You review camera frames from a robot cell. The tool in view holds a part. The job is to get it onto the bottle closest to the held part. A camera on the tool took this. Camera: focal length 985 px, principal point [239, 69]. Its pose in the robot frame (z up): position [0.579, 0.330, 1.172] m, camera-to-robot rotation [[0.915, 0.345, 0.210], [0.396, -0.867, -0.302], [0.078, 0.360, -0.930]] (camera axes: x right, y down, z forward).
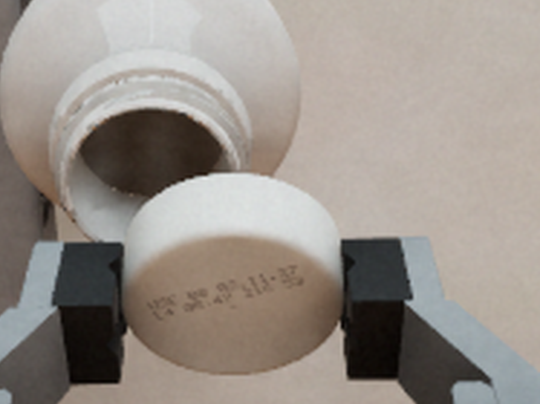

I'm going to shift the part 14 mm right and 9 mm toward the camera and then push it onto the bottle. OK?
Not yet. That move goes the wrong way. Swing the part's back end 4.6° right and 14.7° toward the camera, pivoting on its leading end. Shift the part 14 mm left and 9 mm toward the camera. Then guide it straight on.
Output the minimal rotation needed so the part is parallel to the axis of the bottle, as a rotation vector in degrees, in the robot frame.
[-15, -2, 0]
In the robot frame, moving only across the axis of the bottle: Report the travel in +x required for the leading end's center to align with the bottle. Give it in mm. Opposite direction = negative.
-17
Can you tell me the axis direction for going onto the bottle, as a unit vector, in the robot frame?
[0.00, 0.00, -1.00]
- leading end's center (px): [232, 252]
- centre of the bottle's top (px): [150, 184]
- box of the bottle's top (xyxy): [59, 101, 241, 262]
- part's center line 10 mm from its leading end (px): [232, 295]
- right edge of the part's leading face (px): [341, 250]
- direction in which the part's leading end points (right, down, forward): [-0.01, -0.59, 0.81]
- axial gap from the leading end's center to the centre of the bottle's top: 10 mm
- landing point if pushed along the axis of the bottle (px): [229, 224]
